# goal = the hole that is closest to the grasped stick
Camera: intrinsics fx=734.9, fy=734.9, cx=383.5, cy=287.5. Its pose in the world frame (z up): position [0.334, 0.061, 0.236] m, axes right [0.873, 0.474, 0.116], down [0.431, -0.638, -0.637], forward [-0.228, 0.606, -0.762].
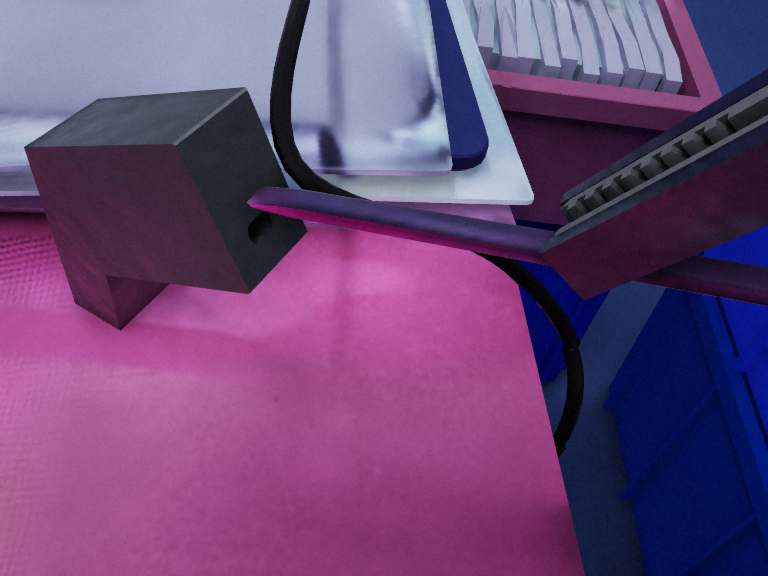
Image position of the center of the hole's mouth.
[260, 227]
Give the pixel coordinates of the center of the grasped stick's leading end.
[254, 196]
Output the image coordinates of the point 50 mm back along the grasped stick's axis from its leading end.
[461, 232]
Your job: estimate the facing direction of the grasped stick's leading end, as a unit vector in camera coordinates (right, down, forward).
[-0.90, -0.19, 0.39]
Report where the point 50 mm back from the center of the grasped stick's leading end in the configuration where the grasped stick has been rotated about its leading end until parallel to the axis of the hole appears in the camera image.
[447, 202]
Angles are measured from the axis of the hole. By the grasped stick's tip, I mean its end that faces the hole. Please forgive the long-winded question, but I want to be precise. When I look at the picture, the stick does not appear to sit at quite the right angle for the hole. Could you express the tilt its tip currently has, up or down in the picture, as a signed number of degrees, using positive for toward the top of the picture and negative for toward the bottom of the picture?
+6.4°
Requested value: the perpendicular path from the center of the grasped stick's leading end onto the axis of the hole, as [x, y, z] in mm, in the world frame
[3.8, -0.8, -7.5]
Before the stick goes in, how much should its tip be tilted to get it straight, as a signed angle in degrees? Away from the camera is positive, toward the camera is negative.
+9.7°
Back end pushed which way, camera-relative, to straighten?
Toward the camera.
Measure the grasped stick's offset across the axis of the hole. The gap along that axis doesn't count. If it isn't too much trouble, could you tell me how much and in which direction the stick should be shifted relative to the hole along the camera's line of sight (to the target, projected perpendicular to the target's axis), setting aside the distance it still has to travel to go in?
4 mm away from the camera
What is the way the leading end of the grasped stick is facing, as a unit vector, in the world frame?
[-0.96, -0.07, -0.28]
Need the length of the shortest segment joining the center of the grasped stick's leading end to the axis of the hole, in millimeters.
8 mm
